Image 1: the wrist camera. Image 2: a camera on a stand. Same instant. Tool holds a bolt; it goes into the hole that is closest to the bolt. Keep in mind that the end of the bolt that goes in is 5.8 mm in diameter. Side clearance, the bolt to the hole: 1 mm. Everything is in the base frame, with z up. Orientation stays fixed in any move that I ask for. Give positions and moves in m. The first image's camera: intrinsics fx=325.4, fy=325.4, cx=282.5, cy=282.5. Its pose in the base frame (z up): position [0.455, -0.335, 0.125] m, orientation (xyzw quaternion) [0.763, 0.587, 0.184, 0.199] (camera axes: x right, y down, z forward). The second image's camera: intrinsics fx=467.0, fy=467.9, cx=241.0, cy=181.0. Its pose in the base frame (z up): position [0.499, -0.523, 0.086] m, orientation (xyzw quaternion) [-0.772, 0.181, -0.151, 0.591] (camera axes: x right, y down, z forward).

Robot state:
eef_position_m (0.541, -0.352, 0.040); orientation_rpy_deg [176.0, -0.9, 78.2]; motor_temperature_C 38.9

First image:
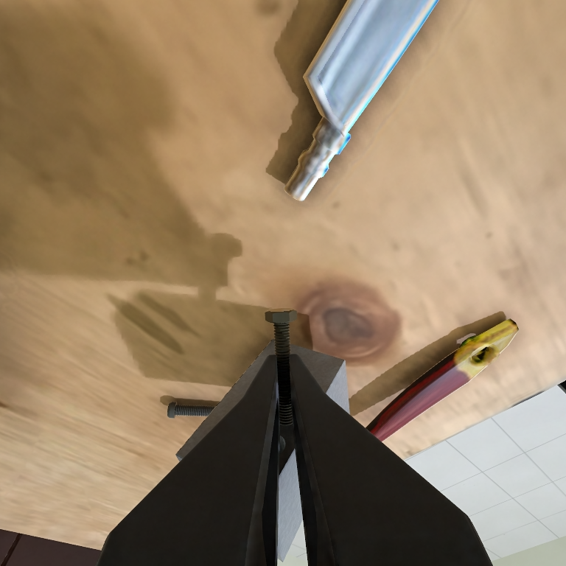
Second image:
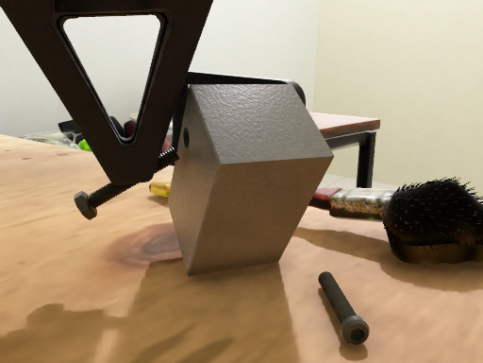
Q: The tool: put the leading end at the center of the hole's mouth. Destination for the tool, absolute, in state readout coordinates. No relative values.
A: (0.543, -0.357, 0.046)
